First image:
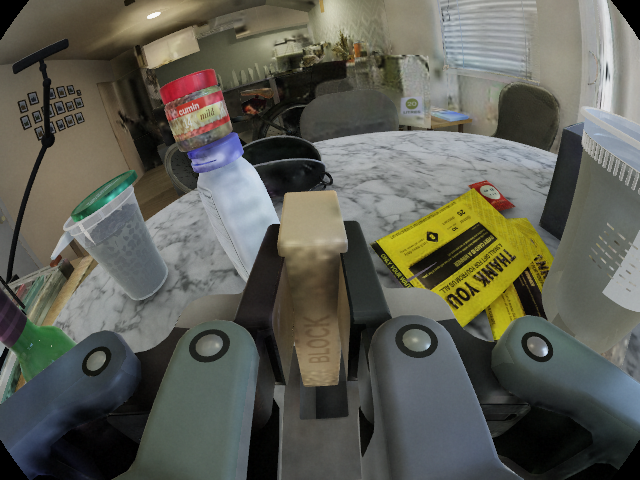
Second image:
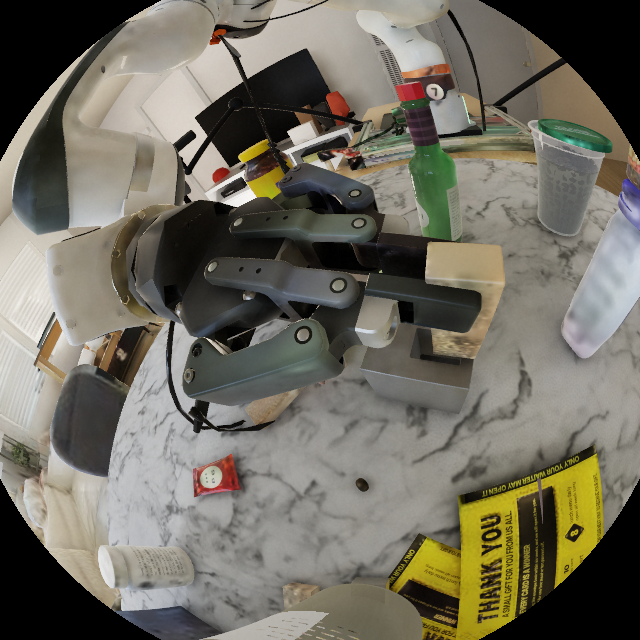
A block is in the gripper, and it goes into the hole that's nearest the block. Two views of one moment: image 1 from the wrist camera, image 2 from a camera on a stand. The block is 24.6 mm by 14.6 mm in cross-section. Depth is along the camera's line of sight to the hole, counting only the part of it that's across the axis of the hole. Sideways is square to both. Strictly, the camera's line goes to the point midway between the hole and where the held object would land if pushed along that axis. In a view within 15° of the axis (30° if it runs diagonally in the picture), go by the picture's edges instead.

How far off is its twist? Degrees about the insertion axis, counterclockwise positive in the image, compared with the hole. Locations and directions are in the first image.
+2
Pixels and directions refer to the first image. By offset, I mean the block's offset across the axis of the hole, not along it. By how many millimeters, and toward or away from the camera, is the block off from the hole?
10 mm away from the camera.
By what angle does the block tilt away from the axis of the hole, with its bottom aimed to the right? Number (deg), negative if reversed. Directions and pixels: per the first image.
-9
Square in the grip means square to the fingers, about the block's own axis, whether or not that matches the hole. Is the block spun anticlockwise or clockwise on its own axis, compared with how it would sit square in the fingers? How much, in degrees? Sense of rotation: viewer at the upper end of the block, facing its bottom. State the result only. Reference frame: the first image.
2° anticlockwise
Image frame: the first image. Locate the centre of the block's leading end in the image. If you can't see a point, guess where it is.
x=319, y=361
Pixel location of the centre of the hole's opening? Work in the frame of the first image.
x=322, y=386
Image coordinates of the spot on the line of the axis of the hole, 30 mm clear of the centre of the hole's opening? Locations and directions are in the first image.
x=308, y=358
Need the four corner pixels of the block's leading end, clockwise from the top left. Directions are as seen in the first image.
x=302, y=339, x=333, y=338, x=338, y=385, x=303, y=387
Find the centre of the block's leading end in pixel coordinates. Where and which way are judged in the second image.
x=455, y=344
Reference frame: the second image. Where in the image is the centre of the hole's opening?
x=437, y=345
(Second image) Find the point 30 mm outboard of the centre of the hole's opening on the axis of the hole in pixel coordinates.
x=436, y=316
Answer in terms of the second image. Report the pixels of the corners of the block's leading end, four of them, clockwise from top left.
x=436, y=330, x=477, y=334, x=475, y=359, x=433, y=354
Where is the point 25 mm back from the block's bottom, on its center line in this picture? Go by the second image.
x=458, y=326
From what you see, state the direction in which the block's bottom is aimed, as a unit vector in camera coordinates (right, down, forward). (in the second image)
[0.44, 0.42, 0.80]
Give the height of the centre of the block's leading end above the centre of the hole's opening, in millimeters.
4
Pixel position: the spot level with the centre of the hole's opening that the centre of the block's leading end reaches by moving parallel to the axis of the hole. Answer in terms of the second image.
x=455, y=347
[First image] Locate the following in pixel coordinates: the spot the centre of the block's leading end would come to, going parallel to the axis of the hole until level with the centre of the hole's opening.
x=321, y=364
